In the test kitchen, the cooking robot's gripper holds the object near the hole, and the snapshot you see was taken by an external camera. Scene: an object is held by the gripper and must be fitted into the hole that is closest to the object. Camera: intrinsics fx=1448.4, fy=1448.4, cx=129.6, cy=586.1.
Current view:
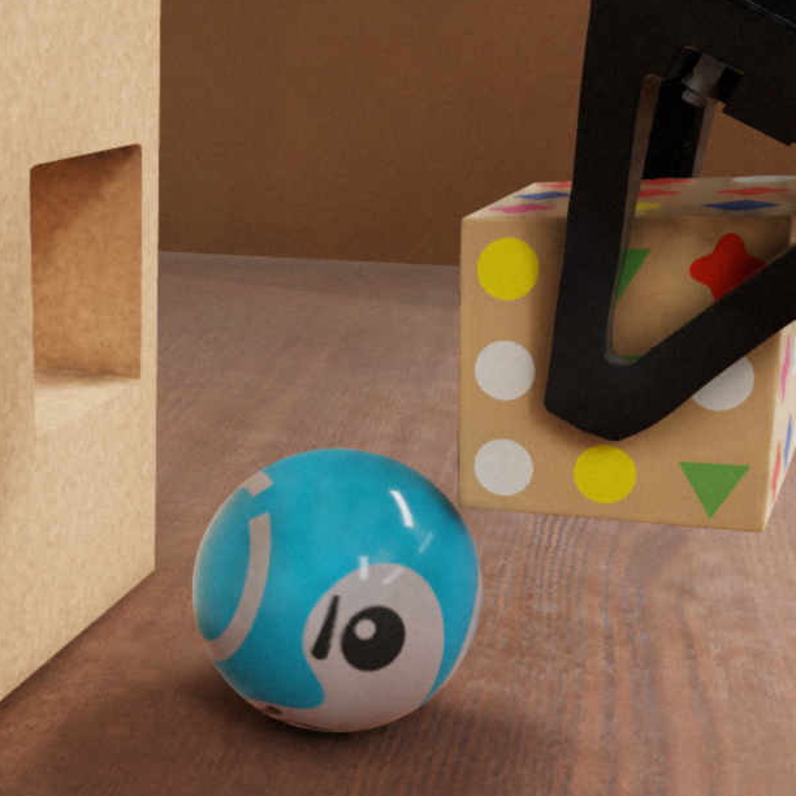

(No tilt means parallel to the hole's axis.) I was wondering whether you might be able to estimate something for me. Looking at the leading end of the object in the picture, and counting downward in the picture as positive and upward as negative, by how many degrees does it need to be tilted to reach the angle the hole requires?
-4°

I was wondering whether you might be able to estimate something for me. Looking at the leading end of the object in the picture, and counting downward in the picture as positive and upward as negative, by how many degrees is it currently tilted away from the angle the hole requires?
+4°

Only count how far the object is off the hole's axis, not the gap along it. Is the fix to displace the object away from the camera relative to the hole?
No

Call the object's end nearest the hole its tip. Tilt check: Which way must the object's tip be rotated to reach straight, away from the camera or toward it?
The tip must be rotated 5° toward the camera.

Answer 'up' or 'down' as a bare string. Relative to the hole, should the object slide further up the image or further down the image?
up
